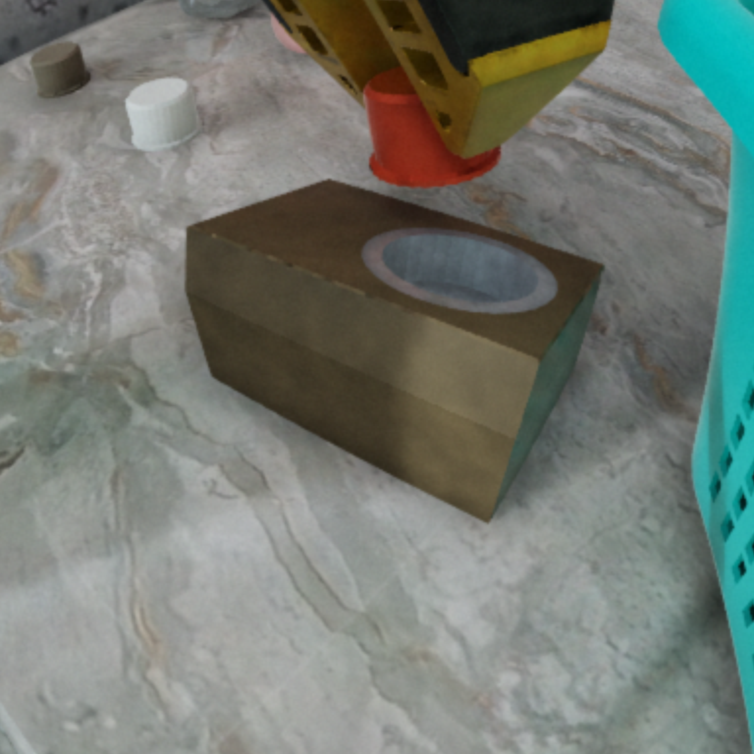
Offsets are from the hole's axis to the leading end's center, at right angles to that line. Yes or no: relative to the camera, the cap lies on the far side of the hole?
Yes
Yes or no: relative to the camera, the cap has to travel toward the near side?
Yes
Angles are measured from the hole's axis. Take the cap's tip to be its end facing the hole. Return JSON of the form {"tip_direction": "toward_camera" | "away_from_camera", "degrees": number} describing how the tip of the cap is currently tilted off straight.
{"tip_direction": "away_from_camera", "degrees": 11}
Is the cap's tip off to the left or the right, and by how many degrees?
The right, 14°
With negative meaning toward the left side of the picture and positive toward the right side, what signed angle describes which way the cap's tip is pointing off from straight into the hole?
+14°
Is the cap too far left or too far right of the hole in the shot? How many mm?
Left, 10 mm
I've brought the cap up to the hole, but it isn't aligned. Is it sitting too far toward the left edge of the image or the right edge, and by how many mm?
The left edge, 10 mm
